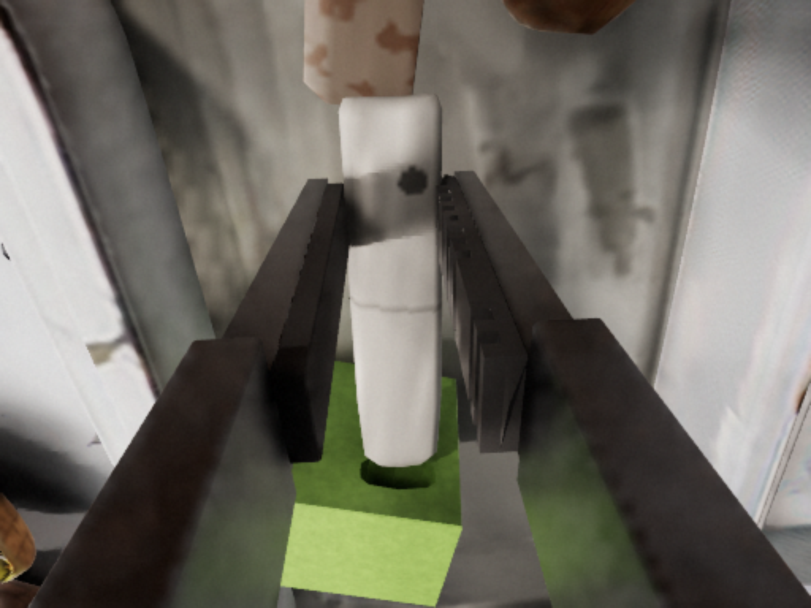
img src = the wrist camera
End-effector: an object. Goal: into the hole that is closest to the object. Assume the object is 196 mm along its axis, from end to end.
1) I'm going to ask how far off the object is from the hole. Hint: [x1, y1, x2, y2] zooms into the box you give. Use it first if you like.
[280, 190, 590, 500]
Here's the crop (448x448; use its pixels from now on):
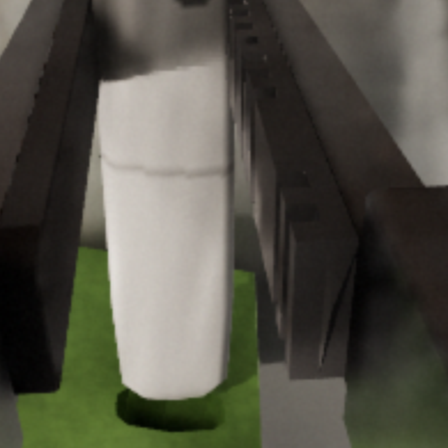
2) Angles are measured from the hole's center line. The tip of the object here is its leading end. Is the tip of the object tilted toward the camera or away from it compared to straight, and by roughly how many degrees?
Away from the camera, 7°
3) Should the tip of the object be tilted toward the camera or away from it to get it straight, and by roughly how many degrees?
Toward the camera, 7°
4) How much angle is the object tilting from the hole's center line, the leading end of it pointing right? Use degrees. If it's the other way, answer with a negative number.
7
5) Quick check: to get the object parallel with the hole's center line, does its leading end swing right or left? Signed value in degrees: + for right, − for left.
-7
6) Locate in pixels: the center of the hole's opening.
(170, 407)
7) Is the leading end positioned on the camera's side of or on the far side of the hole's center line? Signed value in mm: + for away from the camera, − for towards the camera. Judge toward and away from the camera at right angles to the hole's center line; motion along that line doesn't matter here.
2
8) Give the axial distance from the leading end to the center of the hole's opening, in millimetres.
3 mm
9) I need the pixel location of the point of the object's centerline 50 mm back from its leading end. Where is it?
(171, 191)
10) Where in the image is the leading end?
(174, 389)
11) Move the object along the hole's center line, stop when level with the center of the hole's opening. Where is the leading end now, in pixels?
(172, 399)
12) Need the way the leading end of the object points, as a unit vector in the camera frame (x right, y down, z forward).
[0.00, 0.78, 0.63]
